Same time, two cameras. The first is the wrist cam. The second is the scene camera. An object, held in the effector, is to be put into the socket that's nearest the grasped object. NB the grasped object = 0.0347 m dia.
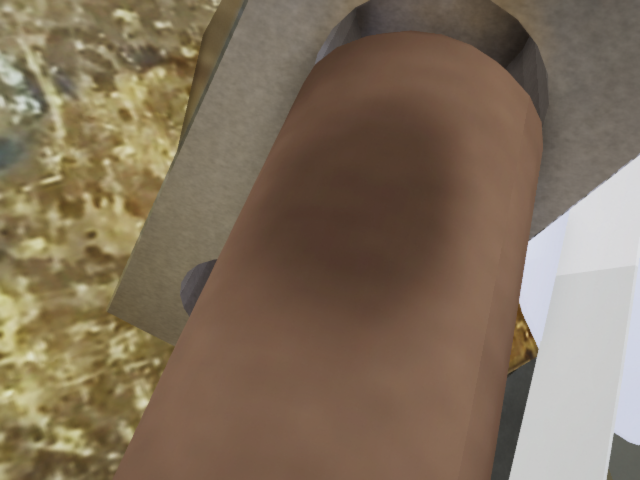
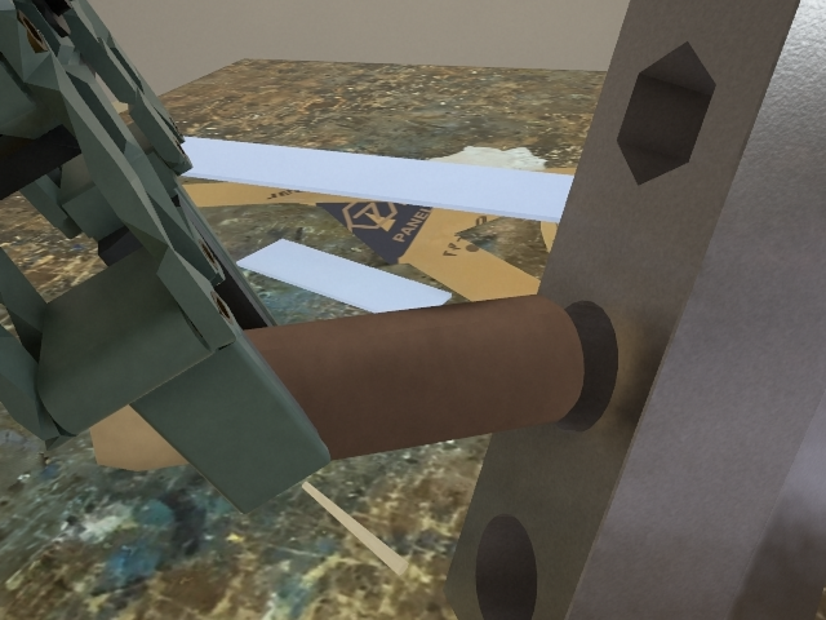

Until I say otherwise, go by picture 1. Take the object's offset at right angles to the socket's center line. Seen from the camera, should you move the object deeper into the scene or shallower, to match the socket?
Deeper
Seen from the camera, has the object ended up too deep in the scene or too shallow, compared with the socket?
Too shallow
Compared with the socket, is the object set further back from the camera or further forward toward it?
Further forward
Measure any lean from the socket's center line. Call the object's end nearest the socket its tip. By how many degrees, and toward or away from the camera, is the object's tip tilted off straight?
14 degrees, toward the camera.
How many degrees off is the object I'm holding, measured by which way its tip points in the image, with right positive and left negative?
4°
